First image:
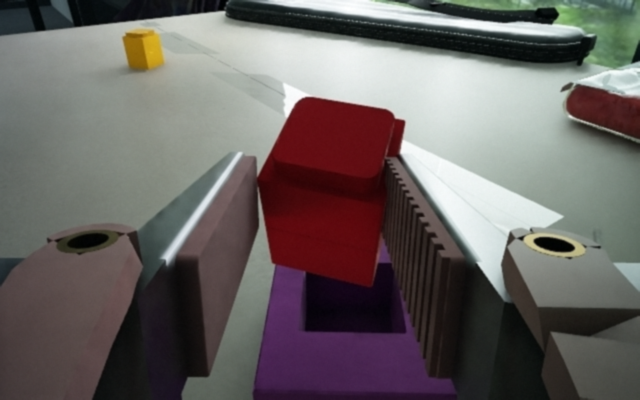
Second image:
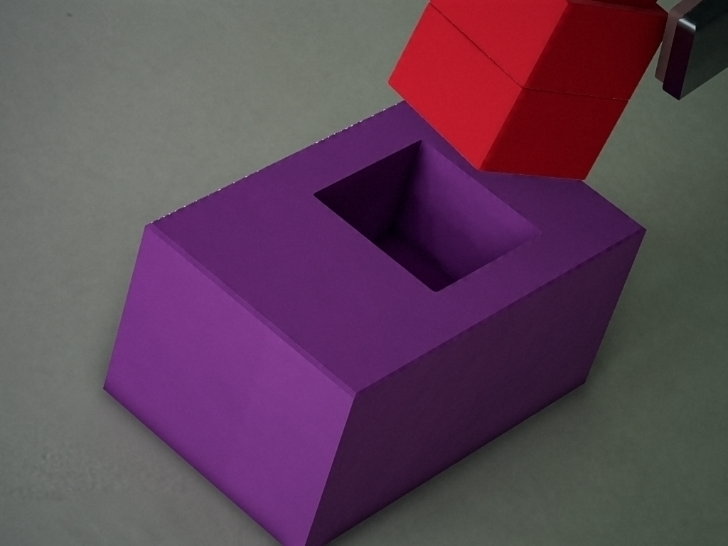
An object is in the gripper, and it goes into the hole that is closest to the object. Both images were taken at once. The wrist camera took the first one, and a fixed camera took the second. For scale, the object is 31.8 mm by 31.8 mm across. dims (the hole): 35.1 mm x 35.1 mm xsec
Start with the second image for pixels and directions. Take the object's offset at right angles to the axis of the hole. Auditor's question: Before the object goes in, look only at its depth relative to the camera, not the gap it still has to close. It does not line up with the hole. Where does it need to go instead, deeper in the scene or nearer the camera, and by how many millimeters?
Deeper in the scene, 3 mm
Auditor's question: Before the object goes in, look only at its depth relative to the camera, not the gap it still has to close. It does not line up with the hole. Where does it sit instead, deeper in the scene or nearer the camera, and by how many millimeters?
Nearer the camera, 3 mm
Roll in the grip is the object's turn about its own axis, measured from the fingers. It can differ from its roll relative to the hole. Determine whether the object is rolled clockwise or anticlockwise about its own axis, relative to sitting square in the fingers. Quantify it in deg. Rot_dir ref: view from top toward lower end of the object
clockwise, 16 deg
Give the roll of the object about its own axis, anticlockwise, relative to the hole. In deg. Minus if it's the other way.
-14
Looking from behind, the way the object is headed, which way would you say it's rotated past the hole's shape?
Clockwise.
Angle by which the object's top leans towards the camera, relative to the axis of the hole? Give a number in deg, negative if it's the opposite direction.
-16
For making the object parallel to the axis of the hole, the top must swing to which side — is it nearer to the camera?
yes
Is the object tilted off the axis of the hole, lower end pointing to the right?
no
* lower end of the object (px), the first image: (333, 234)
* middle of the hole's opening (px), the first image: (350, 294)
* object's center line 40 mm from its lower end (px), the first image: (335, 143)
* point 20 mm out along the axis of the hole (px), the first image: (352, 249)
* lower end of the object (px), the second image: (486, 131)
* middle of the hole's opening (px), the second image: (428, 213)
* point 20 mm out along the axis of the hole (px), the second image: (453, 139)
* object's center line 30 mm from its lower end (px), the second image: (554, 4)
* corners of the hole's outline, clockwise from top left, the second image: (311, 194), (422, 139), (543, 232), (435, 292)
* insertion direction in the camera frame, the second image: [-0.24, 0.74, 0.63]
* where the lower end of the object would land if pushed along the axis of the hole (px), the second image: (451, 230)
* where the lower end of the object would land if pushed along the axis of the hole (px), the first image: (333, 294)
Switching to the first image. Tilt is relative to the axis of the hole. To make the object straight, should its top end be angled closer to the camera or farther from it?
It should be angled farther from the camera.
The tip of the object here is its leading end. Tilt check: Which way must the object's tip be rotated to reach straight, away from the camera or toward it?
The tip must be rotated 18° toward the camera.
